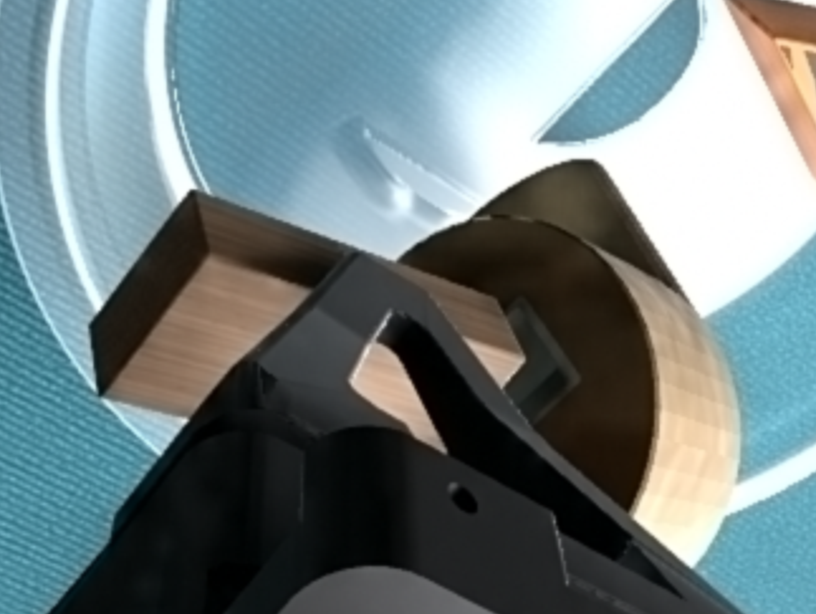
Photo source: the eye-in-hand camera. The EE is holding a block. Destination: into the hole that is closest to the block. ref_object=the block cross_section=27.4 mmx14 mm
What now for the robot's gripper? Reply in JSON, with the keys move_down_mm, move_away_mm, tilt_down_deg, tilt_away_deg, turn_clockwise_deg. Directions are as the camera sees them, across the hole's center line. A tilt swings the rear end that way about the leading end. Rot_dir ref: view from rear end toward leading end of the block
{"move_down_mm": 1.6, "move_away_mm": -0.2, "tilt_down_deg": 1, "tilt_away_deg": -19, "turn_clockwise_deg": -1}
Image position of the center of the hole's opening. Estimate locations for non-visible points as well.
(480, 403)
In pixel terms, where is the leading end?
(461, 387)
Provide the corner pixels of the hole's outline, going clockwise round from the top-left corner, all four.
(395, 423), (517, 305), (571, 381), (442, 504)
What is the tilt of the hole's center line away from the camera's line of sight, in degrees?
30°
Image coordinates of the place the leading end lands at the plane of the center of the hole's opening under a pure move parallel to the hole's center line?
(481, 392)
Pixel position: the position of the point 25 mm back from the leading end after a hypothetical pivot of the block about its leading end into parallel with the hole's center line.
(376, 363)
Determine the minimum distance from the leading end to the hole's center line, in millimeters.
2 mm
